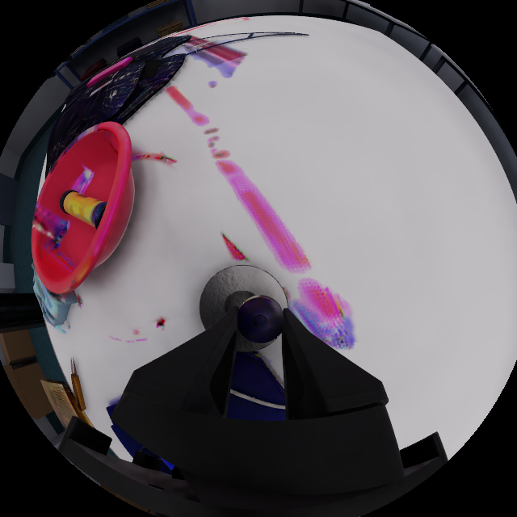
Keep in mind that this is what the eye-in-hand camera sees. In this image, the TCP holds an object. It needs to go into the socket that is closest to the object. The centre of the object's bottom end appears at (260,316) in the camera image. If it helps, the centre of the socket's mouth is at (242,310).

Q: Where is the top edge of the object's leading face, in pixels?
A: (260,294)
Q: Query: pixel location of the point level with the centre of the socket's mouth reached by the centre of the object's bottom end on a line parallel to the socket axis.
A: (261,312)
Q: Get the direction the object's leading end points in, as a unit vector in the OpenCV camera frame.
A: [0.03, 0.04, 1.00]
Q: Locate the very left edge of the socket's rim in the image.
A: (222,309)
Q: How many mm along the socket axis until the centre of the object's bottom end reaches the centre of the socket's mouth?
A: Hard to tell when looking along the axis: roughly 3 to 18 mm. A look from the side would help.
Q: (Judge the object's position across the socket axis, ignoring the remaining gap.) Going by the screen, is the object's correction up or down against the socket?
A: The correction is up on the screen.
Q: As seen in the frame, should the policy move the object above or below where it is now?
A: Above
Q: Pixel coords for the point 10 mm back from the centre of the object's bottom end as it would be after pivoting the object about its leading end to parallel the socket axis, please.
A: (260,319)
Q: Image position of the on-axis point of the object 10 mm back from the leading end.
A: (260,320)
